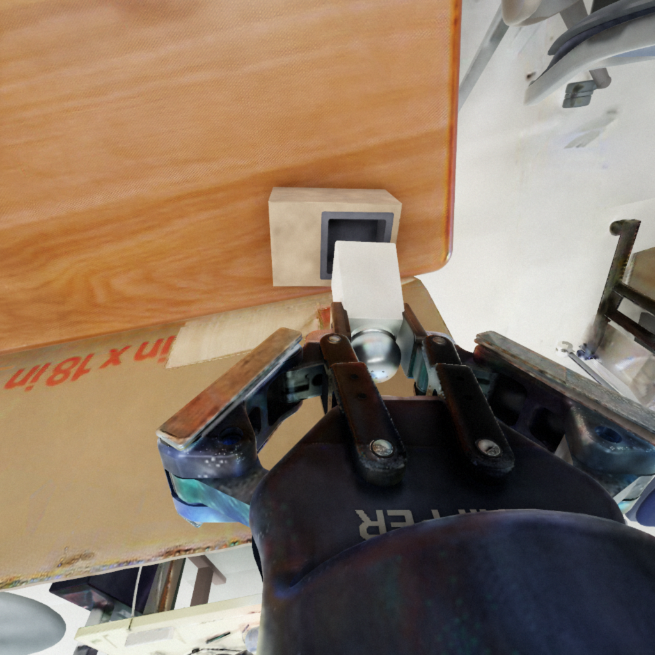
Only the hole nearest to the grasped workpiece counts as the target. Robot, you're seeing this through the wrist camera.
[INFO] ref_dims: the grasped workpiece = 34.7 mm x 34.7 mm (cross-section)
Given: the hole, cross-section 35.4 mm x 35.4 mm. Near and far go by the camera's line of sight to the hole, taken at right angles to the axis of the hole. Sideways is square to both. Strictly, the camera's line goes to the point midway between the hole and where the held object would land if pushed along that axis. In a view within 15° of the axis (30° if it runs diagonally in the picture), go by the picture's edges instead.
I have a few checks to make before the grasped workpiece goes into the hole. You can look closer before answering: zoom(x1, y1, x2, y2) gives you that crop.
zoom(280, 170, 500, 390)
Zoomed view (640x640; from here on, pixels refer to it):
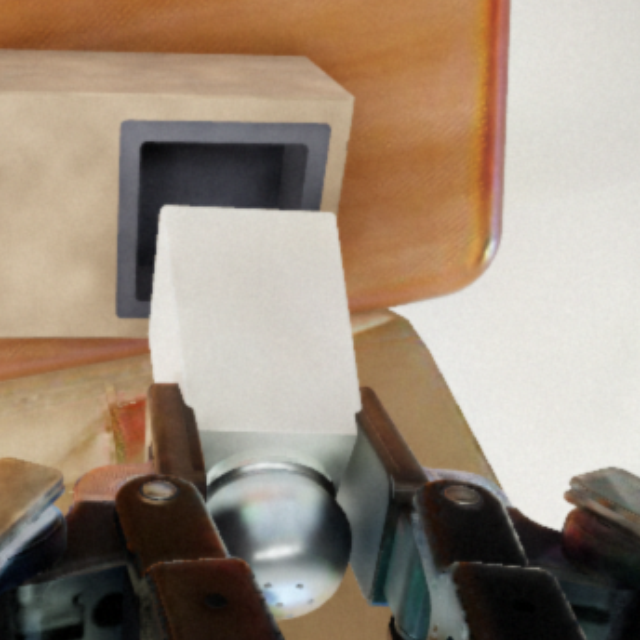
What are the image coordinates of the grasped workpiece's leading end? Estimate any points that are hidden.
(236, 277)
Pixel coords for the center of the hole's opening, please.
(218, 225)
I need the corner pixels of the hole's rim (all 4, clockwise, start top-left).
(140, 141), (309, 144), (288, 301), (134, 301)
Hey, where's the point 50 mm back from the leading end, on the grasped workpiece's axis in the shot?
(260, 459)
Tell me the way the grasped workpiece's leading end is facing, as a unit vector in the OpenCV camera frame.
[-0.02, -0.76, 0.65]
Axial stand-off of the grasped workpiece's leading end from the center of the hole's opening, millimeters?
13.3 mm
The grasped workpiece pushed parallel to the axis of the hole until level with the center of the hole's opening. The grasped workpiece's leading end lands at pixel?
(226, 254)
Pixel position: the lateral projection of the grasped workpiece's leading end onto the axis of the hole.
(228, 247)
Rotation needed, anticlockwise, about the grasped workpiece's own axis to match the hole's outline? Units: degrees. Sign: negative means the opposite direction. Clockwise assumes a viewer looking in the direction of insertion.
+1
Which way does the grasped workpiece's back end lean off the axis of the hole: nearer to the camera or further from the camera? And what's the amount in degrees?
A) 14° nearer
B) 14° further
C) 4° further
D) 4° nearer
B
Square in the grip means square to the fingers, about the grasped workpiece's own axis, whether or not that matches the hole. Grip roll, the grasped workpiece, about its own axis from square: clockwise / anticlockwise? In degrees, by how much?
Clockwise, 1°
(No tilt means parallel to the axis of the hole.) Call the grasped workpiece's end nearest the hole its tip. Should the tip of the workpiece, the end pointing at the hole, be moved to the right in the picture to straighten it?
No
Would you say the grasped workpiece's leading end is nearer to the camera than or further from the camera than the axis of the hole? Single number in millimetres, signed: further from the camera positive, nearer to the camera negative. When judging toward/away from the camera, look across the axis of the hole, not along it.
+6.9
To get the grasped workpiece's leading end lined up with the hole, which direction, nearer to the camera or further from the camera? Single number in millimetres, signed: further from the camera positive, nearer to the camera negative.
-6.9
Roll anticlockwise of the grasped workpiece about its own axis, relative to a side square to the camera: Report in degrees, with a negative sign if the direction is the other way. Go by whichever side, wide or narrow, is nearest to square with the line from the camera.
-14
